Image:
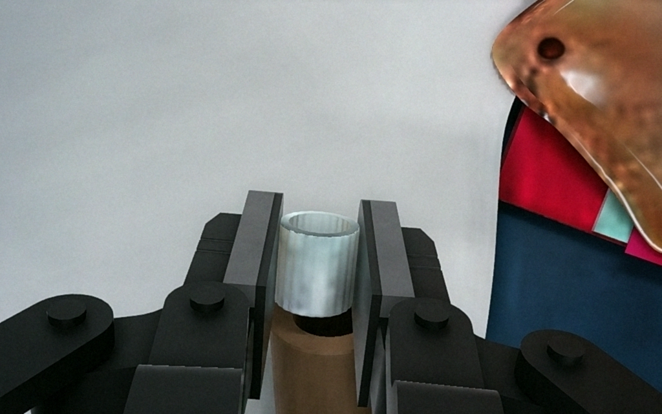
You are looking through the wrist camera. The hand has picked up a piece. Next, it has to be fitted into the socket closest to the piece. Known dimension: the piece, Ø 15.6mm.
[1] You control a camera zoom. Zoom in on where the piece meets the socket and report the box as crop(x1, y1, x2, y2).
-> crop(170, 154, 430, 414)
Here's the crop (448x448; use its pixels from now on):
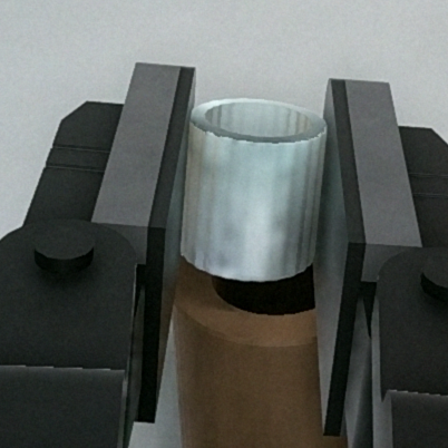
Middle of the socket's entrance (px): [278, 275]
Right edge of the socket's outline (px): [345, 273]
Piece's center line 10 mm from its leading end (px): [253, 173]
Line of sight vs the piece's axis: 66.1 deg
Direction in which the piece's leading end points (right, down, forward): [-0.09, 0.95, 0.29]
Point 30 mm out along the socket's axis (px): [271, 52]
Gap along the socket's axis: 7.7 mm
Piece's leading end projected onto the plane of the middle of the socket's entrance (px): [248, 309]
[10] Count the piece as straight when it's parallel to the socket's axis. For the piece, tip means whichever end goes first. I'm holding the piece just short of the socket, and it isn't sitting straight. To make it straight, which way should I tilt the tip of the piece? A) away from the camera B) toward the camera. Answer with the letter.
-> A
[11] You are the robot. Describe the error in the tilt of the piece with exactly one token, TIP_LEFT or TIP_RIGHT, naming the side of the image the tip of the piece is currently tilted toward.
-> TIP_LEFT
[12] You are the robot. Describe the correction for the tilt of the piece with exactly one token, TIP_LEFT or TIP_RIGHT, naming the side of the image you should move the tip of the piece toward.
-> TIP_RIGHT
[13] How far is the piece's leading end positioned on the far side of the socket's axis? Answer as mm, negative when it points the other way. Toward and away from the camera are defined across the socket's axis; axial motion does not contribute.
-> -6.9
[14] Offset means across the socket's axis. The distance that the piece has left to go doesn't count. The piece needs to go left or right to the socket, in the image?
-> Right
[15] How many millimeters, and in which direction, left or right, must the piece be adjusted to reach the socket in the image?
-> 3.7 mm, right
